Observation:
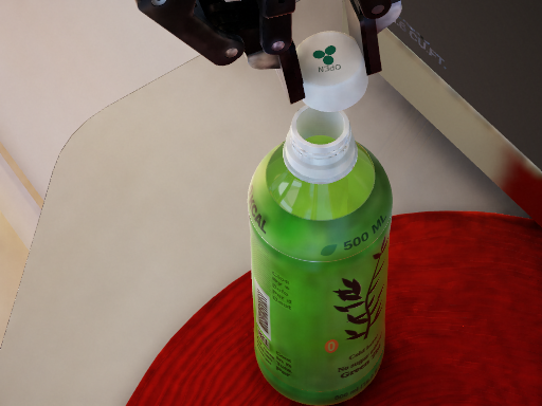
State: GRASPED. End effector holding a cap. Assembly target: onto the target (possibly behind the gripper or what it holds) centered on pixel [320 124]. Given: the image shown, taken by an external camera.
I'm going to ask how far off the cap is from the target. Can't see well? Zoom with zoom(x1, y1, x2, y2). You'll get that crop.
zoom(250, 30, 390, 170)
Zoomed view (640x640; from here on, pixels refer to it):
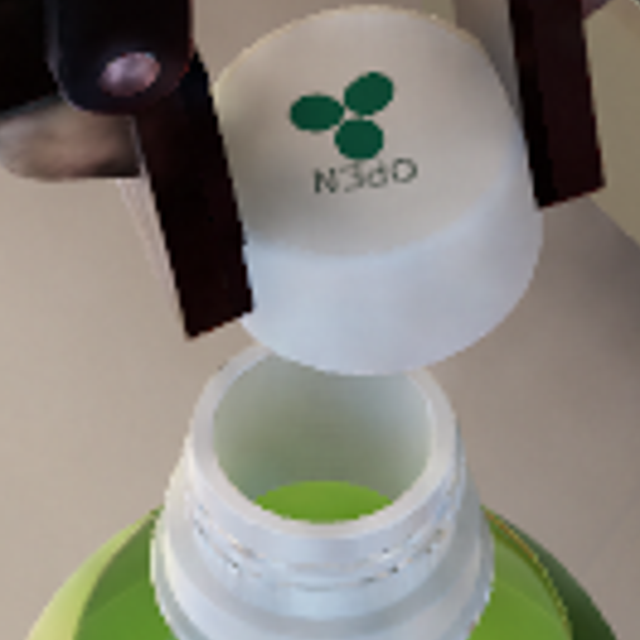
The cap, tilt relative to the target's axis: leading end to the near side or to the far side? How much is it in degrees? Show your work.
If it were straight, the cap would be seen about 38° from end-on
It's seen about 36° from end-on
Its top leans 38 - 36 = 2° to the near side, so its leading end points to the far side
Final answer: Far side, 2°
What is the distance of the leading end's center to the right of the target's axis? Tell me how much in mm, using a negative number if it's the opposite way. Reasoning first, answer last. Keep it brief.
Leading end at [378, 245], target at [323, 432]
Gap along the axis ≈ 28.1 mm
Pushed straight on, it lands at [375, 429]
Its miss has a component of 52.2 px right
Scale that way ≈ 10.73 px/mm
Offset = 52.2 / 10.73 = 4.9 mm
Final answer: 4.9
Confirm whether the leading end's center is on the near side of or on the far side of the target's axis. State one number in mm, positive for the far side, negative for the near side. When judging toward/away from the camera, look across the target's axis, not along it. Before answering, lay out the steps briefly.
Leading end at [378, 245], target at [323, 432]
Gap along the axis ≈ 28.1 mm
Pushed straight on, it lands at [375, 429]
Its miss has a component of 3.6 px to the far side
Scale that way ≈ 8.57 px/mm
Offset = 3.6 / 8.57 = 0.4 mm
Final answer: 0.4
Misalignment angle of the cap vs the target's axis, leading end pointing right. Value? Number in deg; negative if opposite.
7
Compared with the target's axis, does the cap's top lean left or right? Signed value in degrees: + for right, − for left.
-7
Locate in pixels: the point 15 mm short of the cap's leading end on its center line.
[360, 148]
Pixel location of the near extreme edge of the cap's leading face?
[377, 381]
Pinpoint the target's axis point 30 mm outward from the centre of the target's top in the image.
[324, 236]
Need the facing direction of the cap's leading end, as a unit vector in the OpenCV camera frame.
[0.14, 0.52, 0.84]
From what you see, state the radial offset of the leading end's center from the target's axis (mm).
4.9 mm
